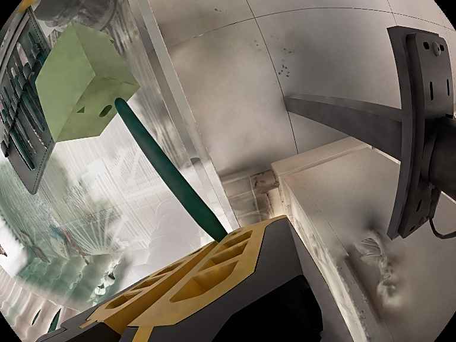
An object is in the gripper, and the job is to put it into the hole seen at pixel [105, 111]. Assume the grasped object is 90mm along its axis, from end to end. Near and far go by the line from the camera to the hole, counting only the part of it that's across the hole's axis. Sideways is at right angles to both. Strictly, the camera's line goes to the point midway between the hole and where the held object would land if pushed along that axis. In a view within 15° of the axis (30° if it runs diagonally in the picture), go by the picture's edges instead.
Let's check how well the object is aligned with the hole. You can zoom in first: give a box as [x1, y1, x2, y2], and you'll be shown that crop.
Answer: [60, 40, 190, 170]
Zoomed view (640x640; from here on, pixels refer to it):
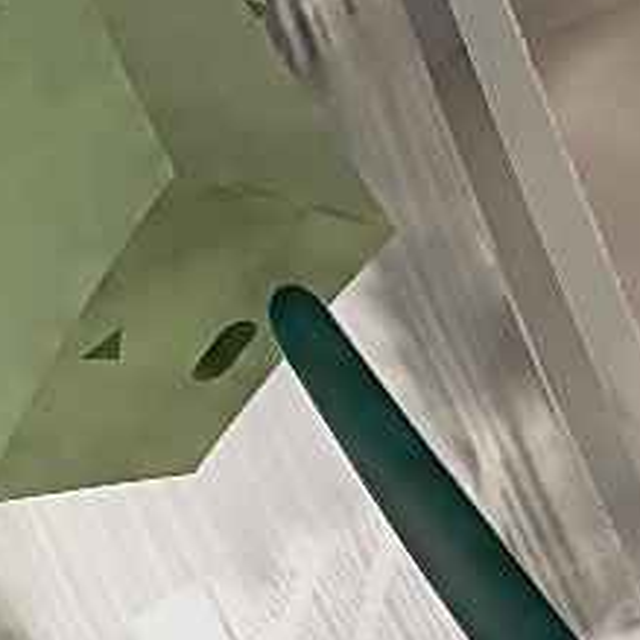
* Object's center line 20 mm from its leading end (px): (402, 473)
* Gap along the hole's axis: 2 mm

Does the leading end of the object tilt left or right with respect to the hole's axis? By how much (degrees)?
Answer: 1.2 deg left

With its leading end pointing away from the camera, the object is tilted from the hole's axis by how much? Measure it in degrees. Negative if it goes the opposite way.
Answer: -2.7

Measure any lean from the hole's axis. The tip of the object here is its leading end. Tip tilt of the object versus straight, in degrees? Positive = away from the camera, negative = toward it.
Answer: -2.7°
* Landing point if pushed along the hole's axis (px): (270, 275)
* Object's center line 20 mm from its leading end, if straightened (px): (396, 473)
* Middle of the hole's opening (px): (224, 351)
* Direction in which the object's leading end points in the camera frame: [-0.59, -0.79, -0.17]

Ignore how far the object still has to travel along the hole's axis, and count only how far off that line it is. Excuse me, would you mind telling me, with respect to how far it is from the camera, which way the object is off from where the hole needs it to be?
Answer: Too near the camera

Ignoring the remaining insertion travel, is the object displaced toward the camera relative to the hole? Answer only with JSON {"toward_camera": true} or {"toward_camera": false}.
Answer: {"toward_camera": true}
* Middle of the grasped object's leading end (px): (281, 292)
